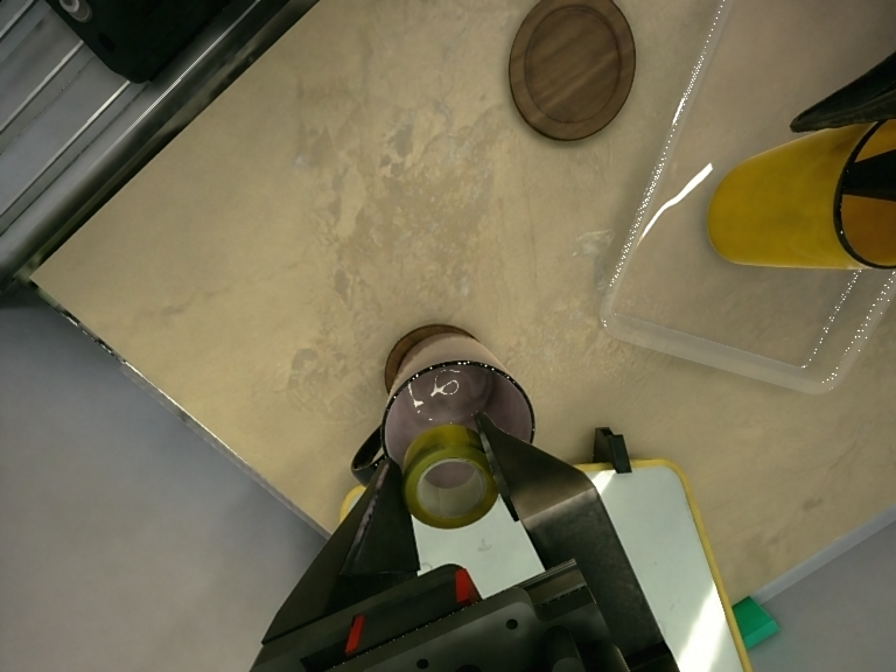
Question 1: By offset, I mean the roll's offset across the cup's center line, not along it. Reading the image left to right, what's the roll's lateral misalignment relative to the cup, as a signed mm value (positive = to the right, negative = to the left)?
-8.7 mm

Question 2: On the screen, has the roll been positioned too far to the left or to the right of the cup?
It has been positioned too far to the left.

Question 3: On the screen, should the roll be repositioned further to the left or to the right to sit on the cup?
It should be repositioned further to the right.

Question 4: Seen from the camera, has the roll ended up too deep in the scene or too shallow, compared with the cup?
Too deep

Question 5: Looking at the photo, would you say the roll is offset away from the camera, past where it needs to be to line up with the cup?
Yes

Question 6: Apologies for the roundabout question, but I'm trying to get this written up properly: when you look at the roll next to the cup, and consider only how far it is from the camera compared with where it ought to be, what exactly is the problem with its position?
It's too far from the camera
